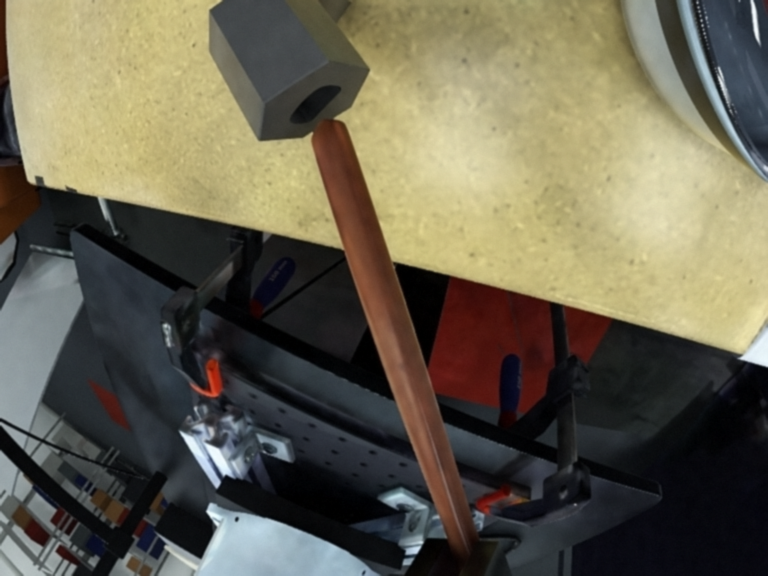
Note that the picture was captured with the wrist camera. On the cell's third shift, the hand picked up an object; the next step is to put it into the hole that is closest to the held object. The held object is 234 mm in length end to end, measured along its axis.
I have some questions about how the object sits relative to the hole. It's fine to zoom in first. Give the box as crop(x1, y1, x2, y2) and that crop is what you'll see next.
crop(230, 50, 450, 270)
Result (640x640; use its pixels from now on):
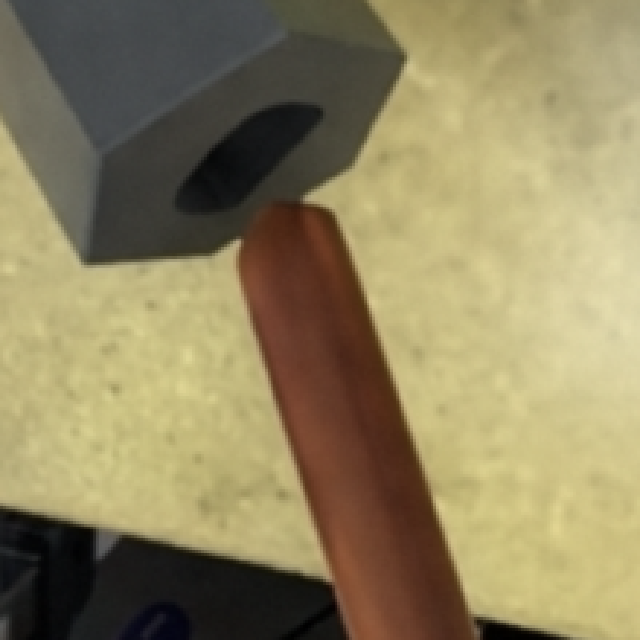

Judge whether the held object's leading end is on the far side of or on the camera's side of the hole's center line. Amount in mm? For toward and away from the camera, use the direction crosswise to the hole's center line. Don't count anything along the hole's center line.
0 mm

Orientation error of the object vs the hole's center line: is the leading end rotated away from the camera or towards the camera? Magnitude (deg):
4.7 degrees away

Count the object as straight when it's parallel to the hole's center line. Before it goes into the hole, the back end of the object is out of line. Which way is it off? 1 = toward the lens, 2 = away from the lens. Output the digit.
1

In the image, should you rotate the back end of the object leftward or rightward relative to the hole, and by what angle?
Rightward, 12.5°

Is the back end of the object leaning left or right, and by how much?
Left, 12.5°
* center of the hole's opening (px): [243, 160]
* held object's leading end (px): [273, 205]
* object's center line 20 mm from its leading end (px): [332, 390]
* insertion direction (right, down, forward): [-0.51, -0.86, -0.04]
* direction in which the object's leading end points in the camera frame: [-0.31, -0.95, 0.02]
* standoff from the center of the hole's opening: 6 mm
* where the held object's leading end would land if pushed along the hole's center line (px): [244, 160]
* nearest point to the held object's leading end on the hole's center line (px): [272, 205]
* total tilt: 13.3 degrees
